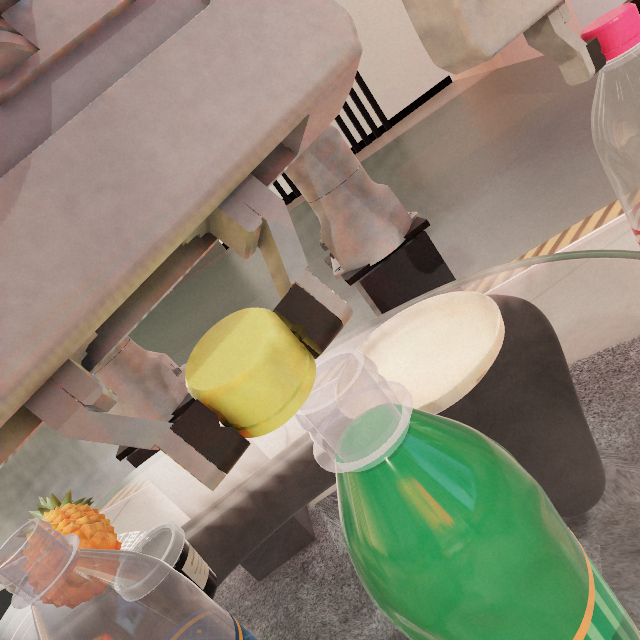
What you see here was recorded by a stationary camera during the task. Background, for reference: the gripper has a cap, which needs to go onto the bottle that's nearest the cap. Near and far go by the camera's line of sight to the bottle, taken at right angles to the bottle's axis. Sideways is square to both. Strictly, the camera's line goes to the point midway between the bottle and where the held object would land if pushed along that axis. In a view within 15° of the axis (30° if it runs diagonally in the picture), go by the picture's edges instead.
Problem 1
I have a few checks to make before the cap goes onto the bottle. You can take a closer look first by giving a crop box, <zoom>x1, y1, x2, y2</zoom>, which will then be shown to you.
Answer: <zoom>160, 300, 420, 560</zoom>
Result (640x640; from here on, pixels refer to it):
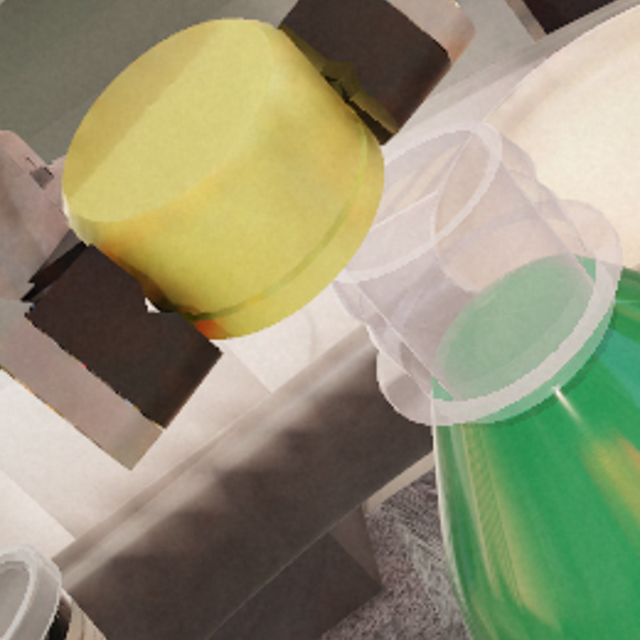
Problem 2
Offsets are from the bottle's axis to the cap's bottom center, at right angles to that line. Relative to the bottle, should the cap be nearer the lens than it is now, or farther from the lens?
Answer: Nearer
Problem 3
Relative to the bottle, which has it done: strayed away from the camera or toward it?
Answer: away
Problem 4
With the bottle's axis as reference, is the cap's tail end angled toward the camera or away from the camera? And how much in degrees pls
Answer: toward, 15°
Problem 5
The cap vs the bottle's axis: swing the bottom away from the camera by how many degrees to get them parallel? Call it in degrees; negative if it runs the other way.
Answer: -15
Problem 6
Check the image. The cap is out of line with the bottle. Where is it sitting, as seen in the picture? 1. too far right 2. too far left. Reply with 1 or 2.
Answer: 2
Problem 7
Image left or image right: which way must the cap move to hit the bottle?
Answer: Image right
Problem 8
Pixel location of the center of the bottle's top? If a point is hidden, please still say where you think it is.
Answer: (408, 198)
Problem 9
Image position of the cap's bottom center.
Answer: (267, 219)
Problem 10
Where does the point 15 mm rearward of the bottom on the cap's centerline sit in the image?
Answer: (189, 139)
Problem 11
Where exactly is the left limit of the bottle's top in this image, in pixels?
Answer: (320, 274)
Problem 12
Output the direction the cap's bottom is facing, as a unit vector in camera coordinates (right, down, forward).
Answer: [0.50, 0.65, 0.58]
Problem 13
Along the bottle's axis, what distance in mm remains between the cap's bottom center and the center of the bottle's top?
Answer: 6.2 mm
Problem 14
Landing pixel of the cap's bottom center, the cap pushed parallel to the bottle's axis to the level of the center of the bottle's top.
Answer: (300, 256)
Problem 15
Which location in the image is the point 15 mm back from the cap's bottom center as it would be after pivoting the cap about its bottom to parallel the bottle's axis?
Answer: (184, 124)
